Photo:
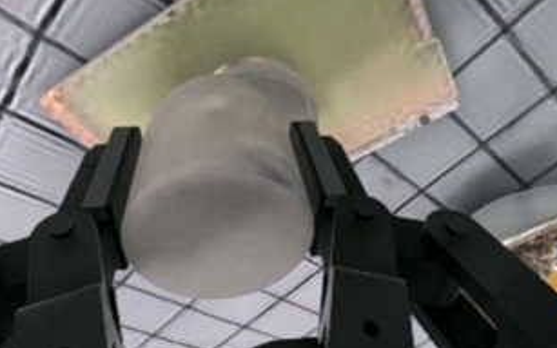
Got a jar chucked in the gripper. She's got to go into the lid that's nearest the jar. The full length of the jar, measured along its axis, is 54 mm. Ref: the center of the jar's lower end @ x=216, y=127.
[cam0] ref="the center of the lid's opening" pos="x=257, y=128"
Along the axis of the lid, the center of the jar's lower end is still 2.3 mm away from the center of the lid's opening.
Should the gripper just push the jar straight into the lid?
No. Move the jar 14.7 mm right and 4.0 mm to the far side. Then slide it straight in.
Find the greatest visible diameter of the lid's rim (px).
114
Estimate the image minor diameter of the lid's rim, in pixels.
95
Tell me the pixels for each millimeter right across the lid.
2.7
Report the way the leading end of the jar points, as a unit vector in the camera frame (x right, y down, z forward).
[-0.10, -0.56, 0.82]
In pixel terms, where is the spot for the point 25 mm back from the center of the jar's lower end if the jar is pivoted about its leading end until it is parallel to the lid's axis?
x=218, y=171
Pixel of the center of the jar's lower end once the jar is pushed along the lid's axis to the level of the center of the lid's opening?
x=216, y=124
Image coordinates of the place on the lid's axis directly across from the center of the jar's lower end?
x=258, y=132
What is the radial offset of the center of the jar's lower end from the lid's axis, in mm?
15.3
